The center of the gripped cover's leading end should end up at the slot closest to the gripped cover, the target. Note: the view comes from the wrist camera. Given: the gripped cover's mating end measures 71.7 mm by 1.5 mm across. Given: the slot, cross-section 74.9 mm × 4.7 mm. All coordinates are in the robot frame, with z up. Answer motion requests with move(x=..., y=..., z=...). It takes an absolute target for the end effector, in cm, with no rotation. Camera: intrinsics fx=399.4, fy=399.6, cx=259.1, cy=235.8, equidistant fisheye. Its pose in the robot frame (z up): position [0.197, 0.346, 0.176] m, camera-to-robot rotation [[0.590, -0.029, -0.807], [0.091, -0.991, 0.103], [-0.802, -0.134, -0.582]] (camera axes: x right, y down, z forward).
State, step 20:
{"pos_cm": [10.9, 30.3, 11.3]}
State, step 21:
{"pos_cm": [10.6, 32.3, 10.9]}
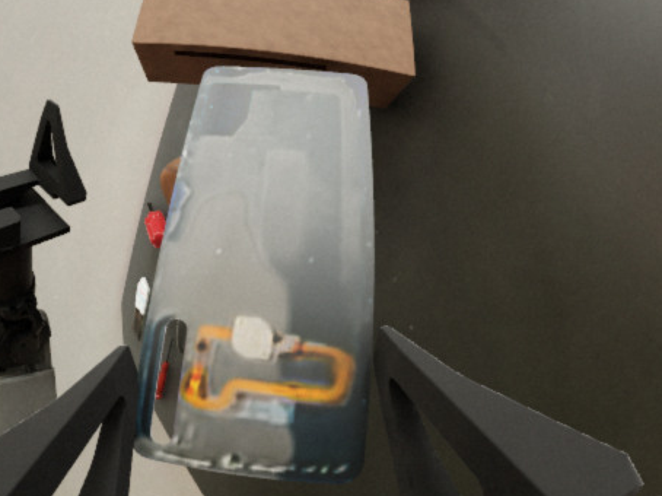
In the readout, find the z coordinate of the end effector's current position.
10.9
